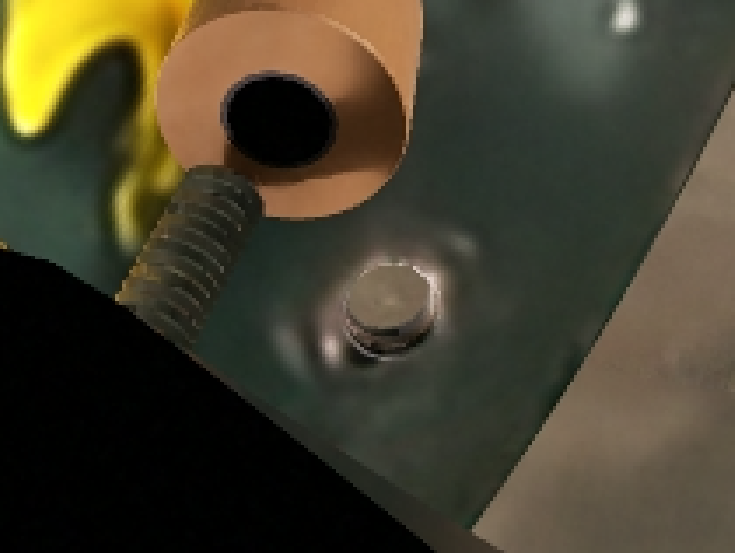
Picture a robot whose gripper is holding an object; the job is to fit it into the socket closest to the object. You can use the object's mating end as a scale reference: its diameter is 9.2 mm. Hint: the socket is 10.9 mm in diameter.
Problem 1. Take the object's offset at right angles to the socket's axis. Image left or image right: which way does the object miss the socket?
Image left
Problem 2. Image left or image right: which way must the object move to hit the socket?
Image right
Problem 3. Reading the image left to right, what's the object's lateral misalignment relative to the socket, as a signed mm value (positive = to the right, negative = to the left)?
-2.8 mm
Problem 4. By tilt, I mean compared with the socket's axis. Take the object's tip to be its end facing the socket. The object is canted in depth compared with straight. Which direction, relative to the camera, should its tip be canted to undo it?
Away from the camera
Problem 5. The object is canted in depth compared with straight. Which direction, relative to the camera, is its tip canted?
Toward the camera
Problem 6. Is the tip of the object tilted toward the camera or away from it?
toward
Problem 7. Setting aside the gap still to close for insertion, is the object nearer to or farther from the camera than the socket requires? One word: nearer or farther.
farther
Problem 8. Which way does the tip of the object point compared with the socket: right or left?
Right
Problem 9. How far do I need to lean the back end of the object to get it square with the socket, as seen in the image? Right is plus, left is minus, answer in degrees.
7°
